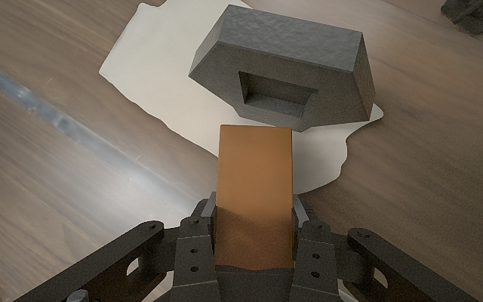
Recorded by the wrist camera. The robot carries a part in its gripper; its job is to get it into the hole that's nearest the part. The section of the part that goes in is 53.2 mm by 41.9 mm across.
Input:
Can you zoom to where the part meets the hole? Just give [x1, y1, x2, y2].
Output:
[90, 2, 390, 302]
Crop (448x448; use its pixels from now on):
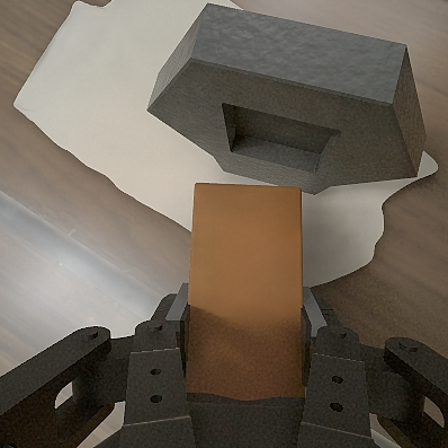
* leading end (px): [246, 202]
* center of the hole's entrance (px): [276, 143]
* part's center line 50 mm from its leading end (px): [241, 315]
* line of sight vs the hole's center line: 70.1°
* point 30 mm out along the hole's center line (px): [257, 211]
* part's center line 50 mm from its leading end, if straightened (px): [216, 310]
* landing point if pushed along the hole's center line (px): [261, 151]
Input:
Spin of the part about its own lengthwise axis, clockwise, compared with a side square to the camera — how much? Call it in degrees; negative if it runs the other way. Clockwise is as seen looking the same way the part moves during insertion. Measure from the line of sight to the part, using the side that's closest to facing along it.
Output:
-0.2
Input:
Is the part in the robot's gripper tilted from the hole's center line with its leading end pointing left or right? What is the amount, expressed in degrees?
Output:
left, 12.3°
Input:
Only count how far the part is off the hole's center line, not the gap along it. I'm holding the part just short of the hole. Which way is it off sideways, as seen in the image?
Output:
Left.
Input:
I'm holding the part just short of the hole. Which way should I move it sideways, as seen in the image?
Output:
Right.
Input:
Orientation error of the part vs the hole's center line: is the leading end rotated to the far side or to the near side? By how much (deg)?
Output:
far side, 7.0°
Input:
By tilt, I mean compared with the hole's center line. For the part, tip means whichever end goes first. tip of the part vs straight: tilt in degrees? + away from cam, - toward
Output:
+7.0°
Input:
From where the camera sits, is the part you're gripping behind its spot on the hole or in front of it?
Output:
Behind
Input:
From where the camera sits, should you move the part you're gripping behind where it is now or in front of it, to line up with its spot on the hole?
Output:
In front
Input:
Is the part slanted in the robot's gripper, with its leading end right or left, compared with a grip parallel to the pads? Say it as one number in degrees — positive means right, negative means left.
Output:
+1.7
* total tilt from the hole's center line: 14.2°
